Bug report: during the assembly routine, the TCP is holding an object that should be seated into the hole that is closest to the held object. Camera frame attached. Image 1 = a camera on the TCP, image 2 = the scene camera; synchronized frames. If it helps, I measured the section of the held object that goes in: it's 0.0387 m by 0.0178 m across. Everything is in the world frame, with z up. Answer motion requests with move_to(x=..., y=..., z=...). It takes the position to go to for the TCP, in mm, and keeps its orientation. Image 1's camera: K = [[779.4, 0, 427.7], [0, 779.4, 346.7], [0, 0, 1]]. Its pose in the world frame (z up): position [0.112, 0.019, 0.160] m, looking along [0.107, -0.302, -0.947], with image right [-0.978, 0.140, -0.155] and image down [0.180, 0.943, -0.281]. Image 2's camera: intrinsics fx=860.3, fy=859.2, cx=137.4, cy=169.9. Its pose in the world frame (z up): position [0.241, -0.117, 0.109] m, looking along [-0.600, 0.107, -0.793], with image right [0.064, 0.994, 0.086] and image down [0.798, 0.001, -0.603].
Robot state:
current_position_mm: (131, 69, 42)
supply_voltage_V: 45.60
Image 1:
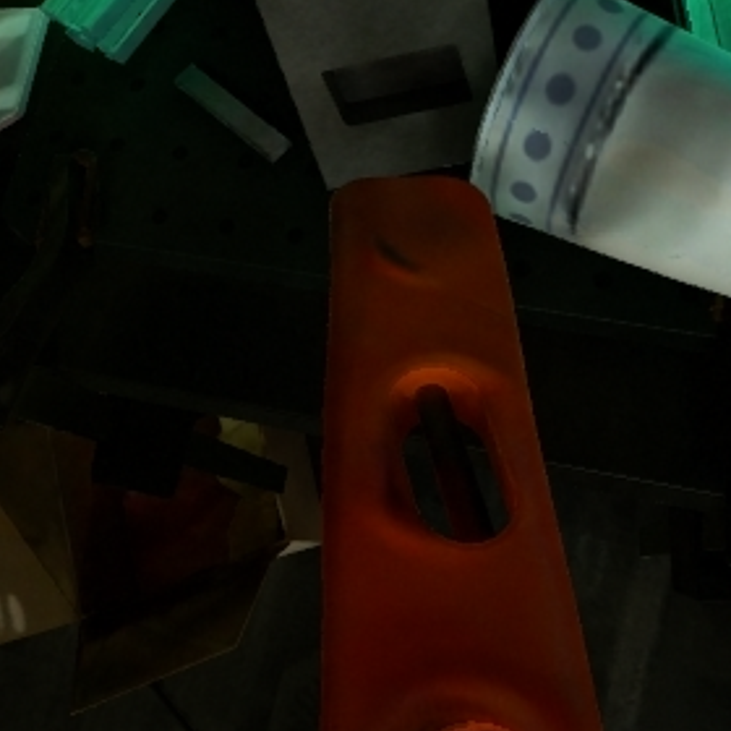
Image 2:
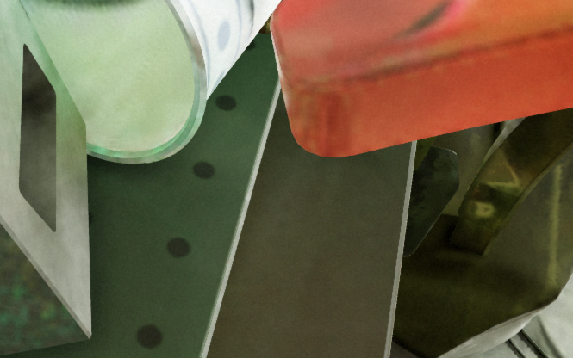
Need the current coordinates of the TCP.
(131, 69, 42)
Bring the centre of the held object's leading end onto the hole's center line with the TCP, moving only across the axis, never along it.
move_to(x=132, y=69, z=42)
